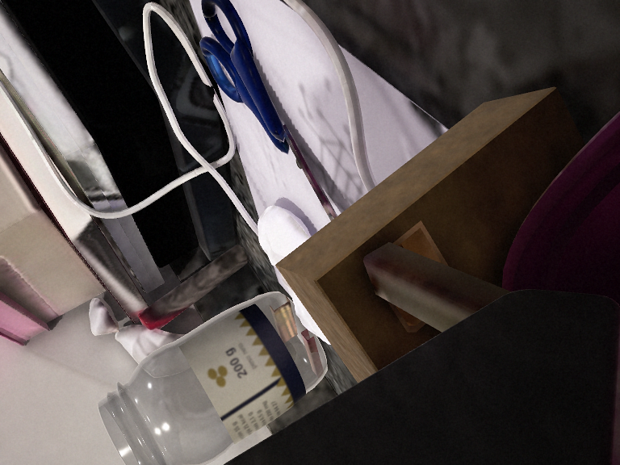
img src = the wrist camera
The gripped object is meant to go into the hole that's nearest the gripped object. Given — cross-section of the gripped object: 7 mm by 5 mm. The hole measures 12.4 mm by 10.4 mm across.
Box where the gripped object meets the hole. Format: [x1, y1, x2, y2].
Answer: [210, 140, 470, 400]
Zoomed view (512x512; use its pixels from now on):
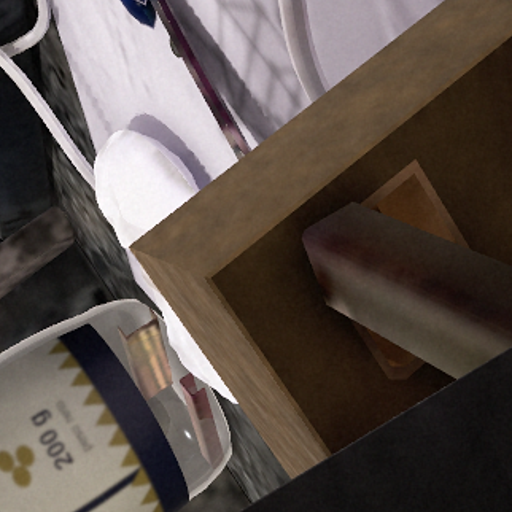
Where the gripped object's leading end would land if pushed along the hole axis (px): (332, 253)
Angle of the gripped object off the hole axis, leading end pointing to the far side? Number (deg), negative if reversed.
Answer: -6.3
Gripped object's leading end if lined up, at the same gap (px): (413, 276)
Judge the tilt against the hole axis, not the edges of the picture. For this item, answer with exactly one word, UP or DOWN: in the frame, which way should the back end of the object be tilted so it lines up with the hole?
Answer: UP
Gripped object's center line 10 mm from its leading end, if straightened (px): (408, 274)
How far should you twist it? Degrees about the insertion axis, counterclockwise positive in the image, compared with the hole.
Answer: +9.0
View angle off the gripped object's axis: 35.3°
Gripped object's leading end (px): (340, 256)
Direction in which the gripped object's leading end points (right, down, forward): [-0.41, -0.20, 0.89]
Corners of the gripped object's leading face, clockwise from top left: (299, 232), (352, 201), (380, 278), (328, 309)
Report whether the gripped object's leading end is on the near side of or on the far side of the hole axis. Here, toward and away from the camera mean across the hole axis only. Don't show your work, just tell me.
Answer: Near side
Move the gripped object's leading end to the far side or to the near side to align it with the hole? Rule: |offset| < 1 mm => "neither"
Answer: Far side
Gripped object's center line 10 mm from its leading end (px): (416, 293)
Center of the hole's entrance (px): (405, 274)
